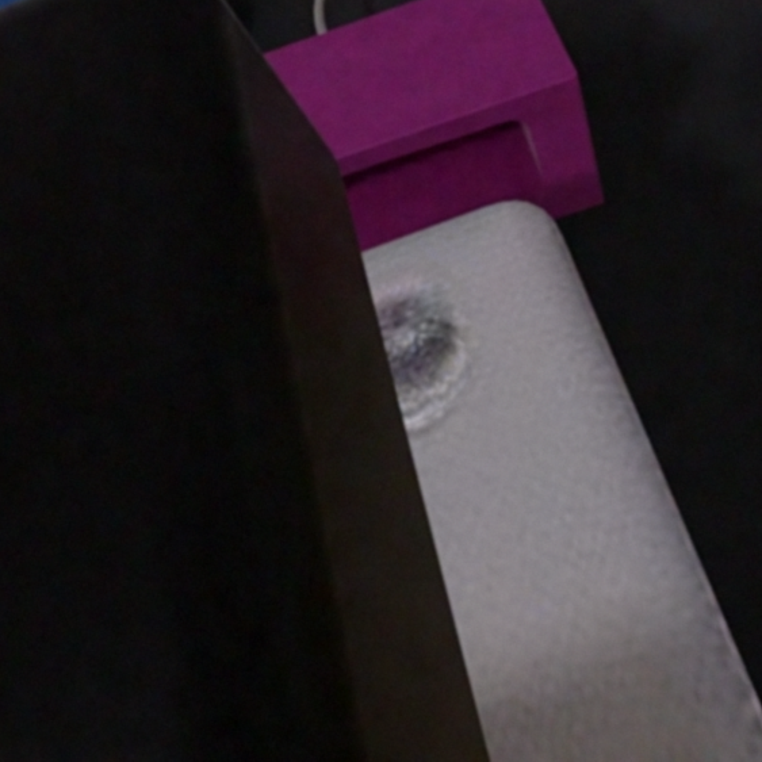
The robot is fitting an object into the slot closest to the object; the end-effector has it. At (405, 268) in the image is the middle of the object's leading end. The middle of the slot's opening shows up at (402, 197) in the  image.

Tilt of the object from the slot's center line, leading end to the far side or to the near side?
far side
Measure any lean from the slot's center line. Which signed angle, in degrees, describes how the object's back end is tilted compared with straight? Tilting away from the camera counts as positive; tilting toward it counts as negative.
-3.7°
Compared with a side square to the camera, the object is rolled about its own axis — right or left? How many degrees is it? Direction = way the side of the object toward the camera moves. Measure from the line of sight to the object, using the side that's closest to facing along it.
left, 10.0 degrees
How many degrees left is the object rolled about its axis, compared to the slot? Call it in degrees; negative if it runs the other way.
1.8
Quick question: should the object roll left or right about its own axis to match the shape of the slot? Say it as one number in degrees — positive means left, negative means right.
-1.8
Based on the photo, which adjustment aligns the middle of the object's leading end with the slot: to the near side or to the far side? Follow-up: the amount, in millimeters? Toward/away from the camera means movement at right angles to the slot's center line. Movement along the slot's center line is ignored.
far side, 15.7 mm
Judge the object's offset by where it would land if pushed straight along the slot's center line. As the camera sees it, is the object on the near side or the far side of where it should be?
the near side
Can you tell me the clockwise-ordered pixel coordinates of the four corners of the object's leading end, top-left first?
(267, 282), (512, 191), (537, 255), (308, 338)
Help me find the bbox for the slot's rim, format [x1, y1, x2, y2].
[248, 113, 545, 273]
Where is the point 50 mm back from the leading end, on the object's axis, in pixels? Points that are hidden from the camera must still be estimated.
(454, 476)
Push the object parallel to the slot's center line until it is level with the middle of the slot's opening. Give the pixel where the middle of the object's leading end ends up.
(381, 162)
